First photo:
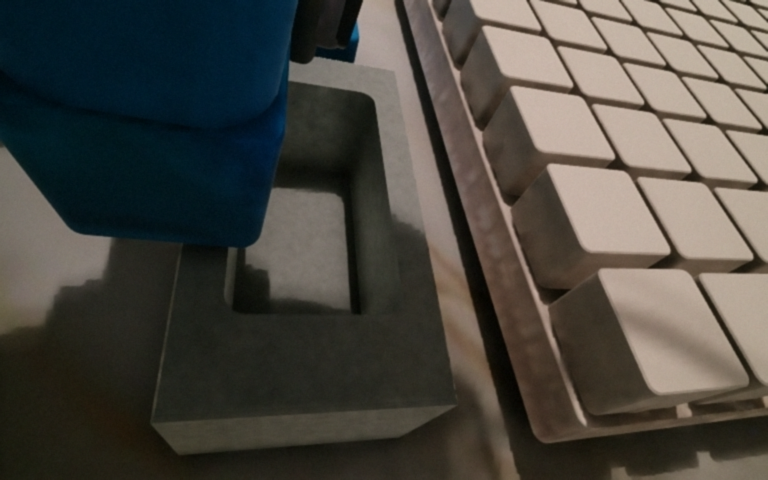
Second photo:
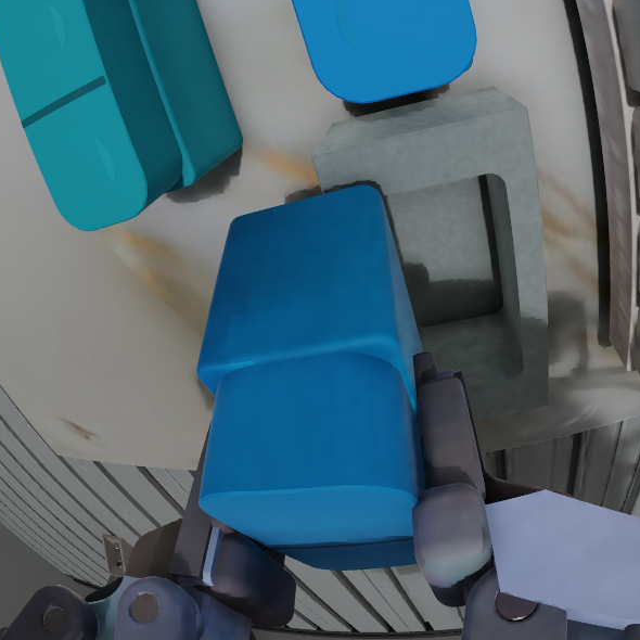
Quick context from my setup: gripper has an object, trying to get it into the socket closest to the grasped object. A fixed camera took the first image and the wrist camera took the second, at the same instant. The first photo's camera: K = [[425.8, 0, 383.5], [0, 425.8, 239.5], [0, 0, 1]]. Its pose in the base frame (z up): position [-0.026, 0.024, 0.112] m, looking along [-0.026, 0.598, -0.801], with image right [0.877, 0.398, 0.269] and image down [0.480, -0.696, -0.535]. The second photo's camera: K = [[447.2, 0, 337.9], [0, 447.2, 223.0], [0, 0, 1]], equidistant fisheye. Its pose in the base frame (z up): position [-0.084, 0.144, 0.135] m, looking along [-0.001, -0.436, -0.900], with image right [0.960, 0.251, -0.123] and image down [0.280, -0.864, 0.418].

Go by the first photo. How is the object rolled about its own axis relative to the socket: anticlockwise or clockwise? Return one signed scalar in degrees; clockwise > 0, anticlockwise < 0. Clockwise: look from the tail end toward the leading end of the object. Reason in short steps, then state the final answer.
Across its leading end, its midline runs from (96, 76) to (270, 110)
Matched to the socket, that would run from (96, 76) to (270, 109)
So it's rolled about 1° clockwise
=> 1
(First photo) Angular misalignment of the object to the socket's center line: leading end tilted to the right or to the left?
left
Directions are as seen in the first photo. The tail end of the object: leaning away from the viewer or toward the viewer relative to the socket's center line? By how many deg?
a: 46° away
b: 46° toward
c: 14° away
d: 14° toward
d
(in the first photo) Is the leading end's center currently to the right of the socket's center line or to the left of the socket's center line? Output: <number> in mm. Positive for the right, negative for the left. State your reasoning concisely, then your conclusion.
Leading end at (189, 94), socket at (315, 178)
Gap along the axis ≈ 9.5 mm
Pushed straight in, it lands at (193, 128)
Its miss has a component of 123.9 px to the left
Scale that way ≈ 4.65 px/mm
Offset = 123.9 / 4.65 = 26.6 mm
=> -26.6
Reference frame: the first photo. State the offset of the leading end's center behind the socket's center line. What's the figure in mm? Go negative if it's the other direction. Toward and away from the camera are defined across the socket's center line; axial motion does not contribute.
11.8
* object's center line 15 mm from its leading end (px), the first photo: (185, 41)
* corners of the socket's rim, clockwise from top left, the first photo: (245, 73), (373, 94), (405, 314), (221, 313)
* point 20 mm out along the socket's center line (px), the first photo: (329, 110)
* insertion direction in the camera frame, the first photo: [-0.27, 0.53, 0.80]
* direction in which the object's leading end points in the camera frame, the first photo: [-0.35, 0.32, 0.88]
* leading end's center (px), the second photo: (341, 306)
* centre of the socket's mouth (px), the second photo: (455, 301)
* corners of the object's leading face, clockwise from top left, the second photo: (223, 219), (377, 179), (426, 365), (319, 385)
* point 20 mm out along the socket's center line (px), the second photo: (463, 351)
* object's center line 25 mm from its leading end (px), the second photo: (344, 394)
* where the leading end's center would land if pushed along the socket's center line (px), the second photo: (346, 285)
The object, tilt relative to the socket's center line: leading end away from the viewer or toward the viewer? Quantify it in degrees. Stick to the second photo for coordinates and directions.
12° toward
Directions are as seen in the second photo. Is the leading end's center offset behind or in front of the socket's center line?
in front
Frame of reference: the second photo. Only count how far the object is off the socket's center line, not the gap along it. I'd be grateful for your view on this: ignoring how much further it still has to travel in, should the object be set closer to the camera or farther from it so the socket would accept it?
farther
